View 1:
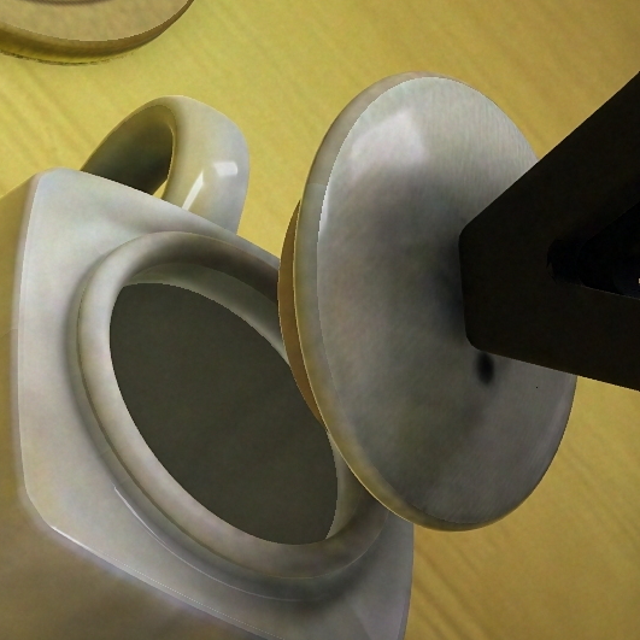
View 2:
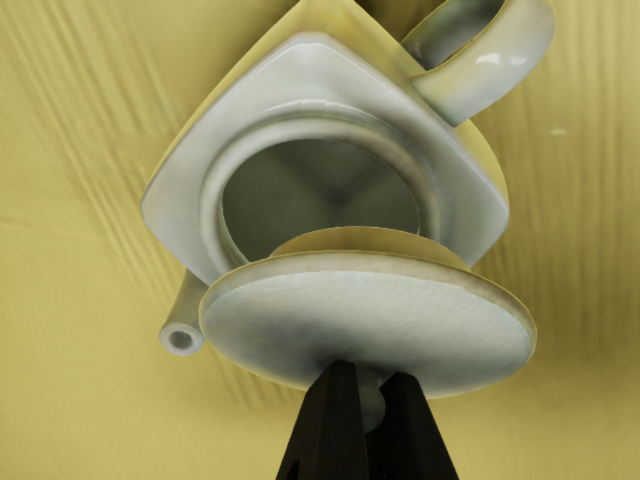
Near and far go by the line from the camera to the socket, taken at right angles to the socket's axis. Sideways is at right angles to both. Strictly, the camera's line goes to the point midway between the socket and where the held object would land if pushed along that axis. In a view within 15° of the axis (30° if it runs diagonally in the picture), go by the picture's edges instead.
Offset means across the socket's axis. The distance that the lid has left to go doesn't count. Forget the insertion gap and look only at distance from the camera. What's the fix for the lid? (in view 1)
Move it toward the camera.

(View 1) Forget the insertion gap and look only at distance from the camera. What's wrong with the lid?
Too far from the camera.

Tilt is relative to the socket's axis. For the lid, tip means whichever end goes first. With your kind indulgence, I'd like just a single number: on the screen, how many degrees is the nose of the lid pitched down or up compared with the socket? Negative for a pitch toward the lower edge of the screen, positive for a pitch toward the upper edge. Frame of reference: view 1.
+25°

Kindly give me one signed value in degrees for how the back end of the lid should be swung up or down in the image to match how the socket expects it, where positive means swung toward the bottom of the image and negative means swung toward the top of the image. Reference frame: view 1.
-25°

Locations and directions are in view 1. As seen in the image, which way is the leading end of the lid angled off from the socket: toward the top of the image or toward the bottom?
top
